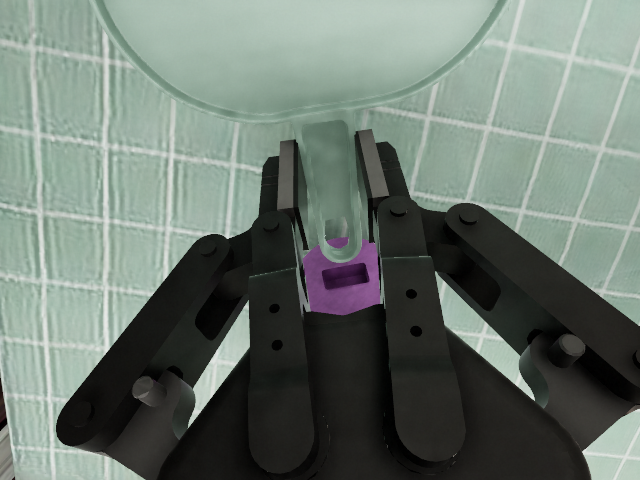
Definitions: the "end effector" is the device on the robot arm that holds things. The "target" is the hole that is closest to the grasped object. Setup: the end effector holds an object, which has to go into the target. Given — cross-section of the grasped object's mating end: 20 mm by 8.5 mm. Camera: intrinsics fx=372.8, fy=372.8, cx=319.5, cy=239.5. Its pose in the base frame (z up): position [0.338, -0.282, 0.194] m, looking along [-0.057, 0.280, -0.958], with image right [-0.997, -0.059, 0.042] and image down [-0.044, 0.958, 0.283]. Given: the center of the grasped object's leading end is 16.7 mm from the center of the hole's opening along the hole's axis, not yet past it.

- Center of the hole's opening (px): [345, 276]
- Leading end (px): [342, 257]
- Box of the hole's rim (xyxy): [321, 262, 370, 290]
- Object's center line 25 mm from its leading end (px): [337, 222]
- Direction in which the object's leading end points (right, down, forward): [0.14, 0.68, 0.72]
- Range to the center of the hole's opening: 20.2 cm
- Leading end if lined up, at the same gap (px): [342, 257]
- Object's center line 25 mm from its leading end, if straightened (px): [337, 225]
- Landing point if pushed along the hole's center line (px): [344, 276]
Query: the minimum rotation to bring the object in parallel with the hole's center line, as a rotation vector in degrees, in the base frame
[-4, -1, 0]
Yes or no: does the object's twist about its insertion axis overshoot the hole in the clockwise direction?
Yes
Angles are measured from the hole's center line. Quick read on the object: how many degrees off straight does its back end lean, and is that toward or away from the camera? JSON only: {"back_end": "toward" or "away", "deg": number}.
{"back_end": "away", "deg": 4}
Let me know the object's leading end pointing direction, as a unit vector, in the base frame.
[-0.21, 0.85, -0.49]
